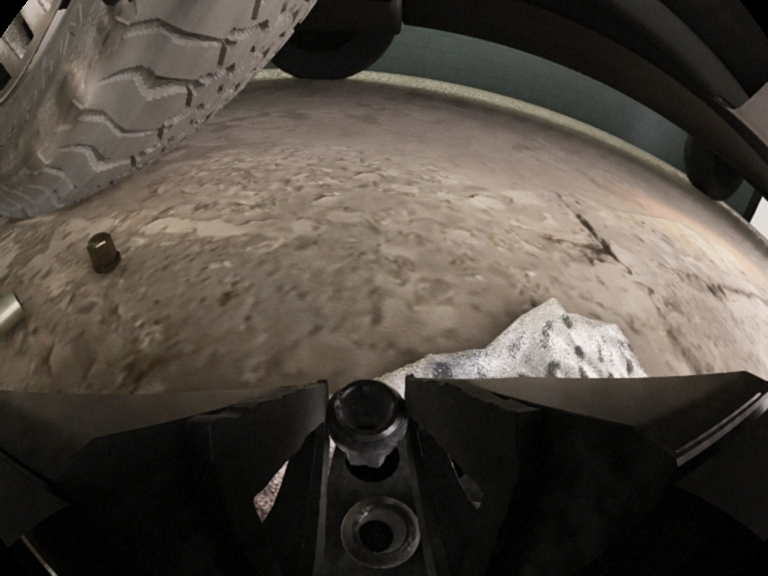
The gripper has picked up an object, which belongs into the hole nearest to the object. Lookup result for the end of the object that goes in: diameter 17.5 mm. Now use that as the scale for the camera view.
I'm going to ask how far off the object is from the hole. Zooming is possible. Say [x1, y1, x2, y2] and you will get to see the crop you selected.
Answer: [290, 370, 410, 490]
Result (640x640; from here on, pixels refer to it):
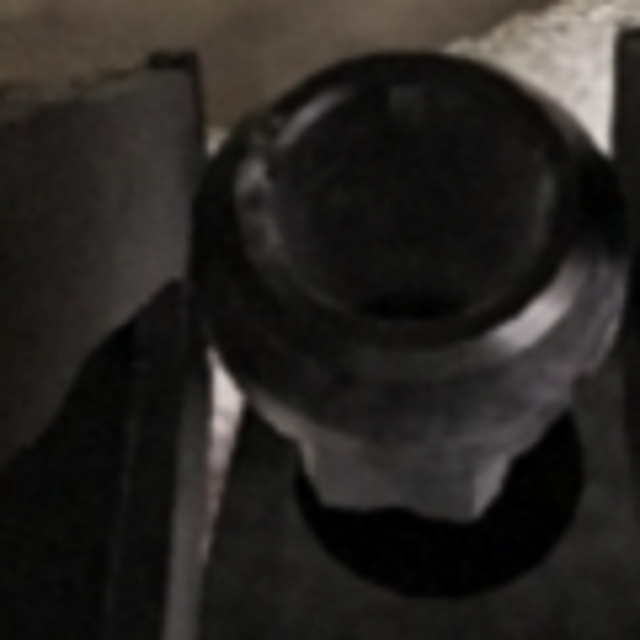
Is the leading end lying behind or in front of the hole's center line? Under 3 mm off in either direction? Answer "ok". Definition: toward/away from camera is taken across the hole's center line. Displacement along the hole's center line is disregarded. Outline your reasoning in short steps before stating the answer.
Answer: Leading end at (413, 400), hole at (437, 462)
Gap along the axis ≈ 5.6 mm
Pushed straight in, it lands at (406, 429)
Its miss has a component of 24.5 px away from the viewer
Scale that way ≈ 14.41 px/mm
Offset = 24.5 / 14.41 = 1.7 mm
So: ok
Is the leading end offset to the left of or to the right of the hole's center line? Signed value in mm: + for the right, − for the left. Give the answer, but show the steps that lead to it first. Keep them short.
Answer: Leading end at (413, 400), hole at (437, 462)
Gap along the axis ≈ 5.6 mm
Pushed straight in, it lands at (406, 429)
Its miss has a component of 37.3 px to the left
Scale that way ≈ 15.99 px/mm
Offset = 37.3 / 15.99 = 2.3 mm
So: -2.3
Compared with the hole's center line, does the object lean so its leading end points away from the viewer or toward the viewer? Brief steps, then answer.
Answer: If it were straight, the object would be seen about 21° from end-on
It's seen about 20° from end-on
Its top leans 21 - 20 = 1° toward the viewer, so its leading end points away from the viewer
So: Away
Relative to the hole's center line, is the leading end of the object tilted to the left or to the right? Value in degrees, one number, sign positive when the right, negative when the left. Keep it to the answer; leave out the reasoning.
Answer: +4
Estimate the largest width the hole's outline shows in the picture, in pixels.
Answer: 296
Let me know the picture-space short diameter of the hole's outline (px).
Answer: 263
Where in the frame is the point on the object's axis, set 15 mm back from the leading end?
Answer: (410, 305)
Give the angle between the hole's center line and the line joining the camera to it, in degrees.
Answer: 19
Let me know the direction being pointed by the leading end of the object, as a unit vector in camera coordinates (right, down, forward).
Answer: [-0.04, 0.75, 0.66]
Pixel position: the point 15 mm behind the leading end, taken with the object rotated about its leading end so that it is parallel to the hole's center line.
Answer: (433, 303)
